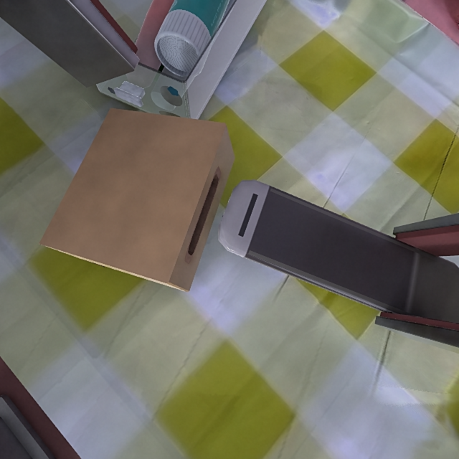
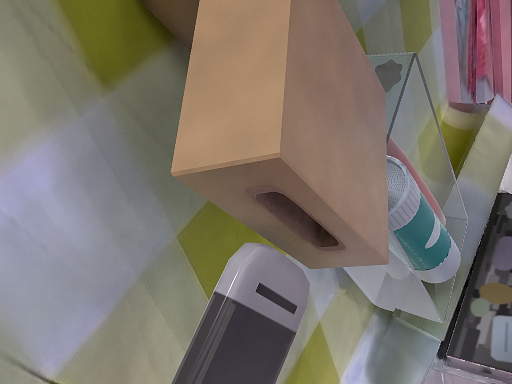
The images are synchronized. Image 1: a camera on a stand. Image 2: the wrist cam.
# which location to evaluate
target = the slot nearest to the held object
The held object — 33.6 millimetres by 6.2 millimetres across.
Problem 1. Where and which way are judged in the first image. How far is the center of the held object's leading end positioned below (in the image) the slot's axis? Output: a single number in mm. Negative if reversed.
-4.2
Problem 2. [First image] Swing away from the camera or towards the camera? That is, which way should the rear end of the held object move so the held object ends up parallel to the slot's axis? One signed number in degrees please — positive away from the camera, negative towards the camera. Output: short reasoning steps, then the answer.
If it were straight, the held object would be seen about 73° from end-on
It's seen about 92° from end-on
Its rear end leans 92 - 73 = 19° away from the camera, so its leading end points towards the camera
Final answer: -19
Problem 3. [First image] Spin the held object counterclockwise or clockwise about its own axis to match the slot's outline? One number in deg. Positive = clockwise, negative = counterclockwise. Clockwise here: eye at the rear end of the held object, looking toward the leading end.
+1
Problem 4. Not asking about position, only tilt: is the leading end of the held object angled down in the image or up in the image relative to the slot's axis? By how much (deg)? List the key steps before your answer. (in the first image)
Leading end at (225, 207)
50 mm back along its center line: (331, 251)
If it were straight, that would be at (350, 234)
The difference has a component of 20.4 px down in the image
At about 2.46 px/mm, that's 20.4 / 2.46 = 8.3 mm
Its rear end leans asin(8.3 / 50) = 10° that way, so its leading end points up in the image
Final answer: 10° up
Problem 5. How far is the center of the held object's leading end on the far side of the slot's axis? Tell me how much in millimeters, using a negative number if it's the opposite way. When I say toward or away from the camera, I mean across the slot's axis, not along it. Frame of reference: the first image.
+9.6
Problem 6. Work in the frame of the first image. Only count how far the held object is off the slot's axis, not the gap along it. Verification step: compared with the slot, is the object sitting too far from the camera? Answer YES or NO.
YES
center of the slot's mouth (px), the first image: (204, 213)
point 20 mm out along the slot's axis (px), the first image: (252, 224)
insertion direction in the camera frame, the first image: [-0.94, -0.22, 0.26]
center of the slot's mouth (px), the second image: (301, 222)
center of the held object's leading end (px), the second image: (283, 257)
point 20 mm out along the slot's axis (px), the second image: (296, 313)
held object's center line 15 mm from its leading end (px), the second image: (257, 317)
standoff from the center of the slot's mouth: 5.4 mm
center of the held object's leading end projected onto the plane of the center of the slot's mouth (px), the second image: (285, 236)
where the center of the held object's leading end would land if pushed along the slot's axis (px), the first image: (214, 205)
